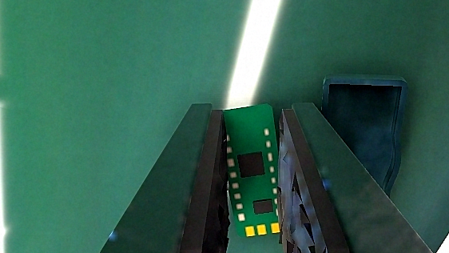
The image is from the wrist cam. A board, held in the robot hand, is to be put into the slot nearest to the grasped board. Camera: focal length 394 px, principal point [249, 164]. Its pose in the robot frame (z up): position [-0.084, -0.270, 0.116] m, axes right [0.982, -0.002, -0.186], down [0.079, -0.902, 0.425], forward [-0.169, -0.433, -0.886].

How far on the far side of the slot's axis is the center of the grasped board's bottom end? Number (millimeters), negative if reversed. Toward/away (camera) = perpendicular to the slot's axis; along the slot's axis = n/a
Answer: 4
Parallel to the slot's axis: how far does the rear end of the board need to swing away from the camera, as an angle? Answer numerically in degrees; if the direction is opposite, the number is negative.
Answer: -0.8
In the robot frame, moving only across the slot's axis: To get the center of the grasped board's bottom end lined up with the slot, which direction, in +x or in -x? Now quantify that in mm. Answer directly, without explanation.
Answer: +x, 20 mm
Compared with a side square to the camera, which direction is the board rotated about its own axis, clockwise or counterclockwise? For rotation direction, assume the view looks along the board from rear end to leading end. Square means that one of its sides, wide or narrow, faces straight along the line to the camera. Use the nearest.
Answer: counterclockwise
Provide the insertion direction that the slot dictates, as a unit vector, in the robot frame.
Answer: [0.00, 0.00, -1.00]
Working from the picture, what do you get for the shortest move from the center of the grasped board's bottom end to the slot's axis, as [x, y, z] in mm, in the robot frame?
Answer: [20.2, 2.5, 0.0]
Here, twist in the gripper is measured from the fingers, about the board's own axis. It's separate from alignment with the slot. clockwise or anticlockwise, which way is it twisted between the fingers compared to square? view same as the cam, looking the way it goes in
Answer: anticlockwise
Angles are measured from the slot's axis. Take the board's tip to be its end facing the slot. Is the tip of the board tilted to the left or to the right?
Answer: The tip is tilted to the left.
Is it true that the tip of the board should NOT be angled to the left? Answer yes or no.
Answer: yes
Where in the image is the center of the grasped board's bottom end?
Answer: [253, 174]
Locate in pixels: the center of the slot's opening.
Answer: [356, 161]
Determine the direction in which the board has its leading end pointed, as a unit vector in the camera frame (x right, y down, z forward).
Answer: [-0.02, -0.46, 0.89]
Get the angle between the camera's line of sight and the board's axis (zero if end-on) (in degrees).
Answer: 28.6 degrees
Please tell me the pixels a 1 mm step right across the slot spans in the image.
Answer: 5.1
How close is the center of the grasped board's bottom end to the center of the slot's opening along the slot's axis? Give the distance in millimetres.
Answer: 5 mm
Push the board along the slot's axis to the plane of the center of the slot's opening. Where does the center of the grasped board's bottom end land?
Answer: [257, 164]
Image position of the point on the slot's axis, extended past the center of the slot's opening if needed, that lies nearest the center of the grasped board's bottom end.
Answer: [357, 171]
